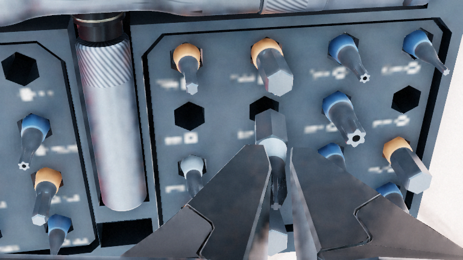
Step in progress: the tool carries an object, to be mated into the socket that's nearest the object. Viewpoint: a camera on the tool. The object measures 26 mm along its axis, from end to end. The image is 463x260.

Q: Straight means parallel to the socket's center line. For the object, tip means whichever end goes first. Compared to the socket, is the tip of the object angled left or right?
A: Right.

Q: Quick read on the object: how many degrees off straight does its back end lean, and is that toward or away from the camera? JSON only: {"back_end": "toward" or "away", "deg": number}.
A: {"back_end": "away", "deg": 2}

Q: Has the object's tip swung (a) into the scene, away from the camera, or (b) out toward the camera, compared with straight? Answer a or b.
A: b

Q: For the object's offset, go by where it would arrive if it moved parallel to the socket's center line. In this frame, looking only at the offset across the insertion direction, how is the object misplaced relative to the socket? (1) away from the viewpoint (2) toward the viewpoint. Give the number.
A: 2
